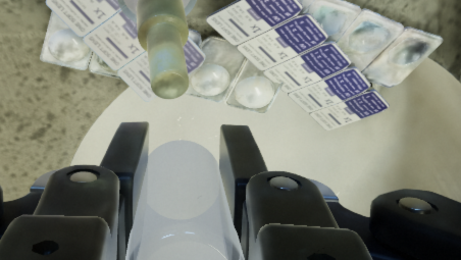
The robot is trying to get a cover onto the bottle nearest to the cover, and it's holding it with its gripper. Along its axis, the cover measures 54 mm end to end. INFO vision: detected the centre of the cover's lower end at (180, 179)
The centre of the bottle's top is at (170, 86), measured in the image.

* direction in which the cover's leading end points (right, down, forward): [0.02, -0.03, 1.00]
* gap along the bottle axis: 32.6 mm
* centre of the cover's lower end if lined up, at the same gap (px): (180, 166)
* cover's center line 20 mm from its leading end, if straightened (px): (189, 248)
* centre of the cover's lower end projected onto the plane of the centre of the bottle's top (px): (170, 98)

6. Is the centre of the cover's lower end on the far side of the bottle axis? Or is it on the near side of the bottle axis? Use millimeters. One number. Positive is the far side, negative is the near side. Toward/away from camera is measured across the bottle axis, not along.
5.0

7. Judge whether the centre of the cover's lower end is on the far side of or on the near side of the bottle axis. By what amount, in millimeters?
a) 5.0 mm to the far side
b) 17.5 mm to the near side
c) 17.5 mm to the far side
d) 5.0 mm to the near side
a

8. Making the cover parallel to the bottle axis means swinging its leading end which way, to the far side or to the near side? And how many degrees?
32° to the near side

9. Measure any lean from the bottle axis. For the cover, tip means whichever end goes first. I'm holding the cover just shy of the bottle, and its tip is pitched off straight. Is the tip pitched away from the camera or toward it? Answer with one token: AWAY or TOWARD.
AWAY

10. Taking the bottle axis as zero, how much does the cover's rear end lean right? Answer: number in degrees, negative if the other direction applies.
-1
